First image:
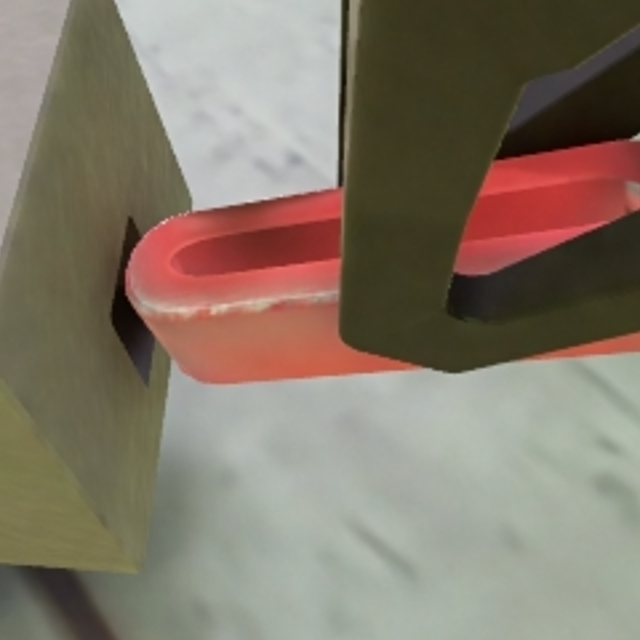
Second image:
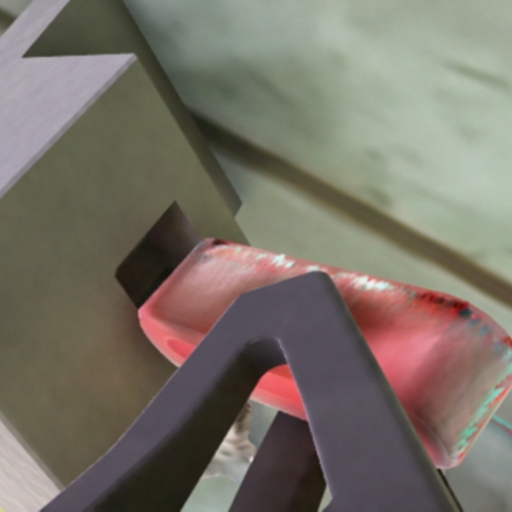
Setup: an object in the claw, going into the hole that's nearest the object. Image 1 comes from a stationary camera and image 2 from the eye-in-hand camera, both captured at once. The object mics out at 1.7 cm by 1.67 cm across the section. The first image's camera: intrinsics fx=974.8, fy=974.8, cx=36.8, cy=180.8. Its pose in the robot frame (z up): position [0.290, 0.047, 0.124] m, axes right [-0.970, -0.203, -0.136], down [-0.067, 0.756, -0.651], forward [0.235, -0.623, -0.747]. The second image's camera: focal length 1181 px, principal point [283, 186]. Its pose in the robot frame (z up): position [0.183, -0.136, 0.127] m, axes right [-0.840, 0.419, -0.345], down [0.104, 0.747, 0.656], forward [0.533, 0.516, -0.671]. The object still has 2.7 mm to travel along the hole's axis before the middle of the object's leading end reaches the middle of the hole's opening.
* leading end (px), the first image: [147, 303]
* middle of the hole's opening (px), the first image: [138, 300]
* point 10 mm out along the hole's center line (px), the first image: [208, 298]
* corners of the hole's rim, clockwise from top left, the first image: [129, 211], [163, 284], [147, 389], [109, 320]
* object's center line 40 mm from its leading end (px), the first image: [463, 264]
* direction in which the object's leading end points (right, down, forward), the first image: [-0.87, 0.17, 0.47]
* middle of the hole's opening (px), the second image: [170, 273]
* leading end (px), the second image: [177, 301]
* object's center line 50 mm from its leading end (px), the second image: [395, 369]
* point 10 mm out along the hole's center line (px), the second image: [210, 280]
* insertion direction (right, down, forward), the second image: [-0.74, -0.05, 0.67]
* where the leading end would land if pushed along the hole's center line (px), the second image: [166, 299]
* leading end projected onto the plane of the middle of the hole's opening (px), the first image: [128, 304]
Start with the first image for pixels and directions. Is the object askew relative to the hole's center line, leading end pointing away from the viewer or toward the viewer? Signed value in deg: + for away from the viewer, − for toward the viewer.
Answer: 5
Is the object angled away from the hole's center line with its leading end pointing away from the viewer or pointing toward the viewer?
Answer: away
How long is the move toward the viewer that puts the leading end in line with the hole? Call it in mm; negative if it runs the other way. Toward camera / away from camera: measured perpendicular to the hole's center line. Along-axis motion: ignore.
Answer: -4
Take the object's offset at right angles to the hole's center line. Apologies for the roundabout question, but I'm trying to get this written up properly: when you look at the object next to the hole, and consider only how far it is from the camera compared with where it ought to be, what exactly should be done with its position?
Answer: Move it farther from the camera
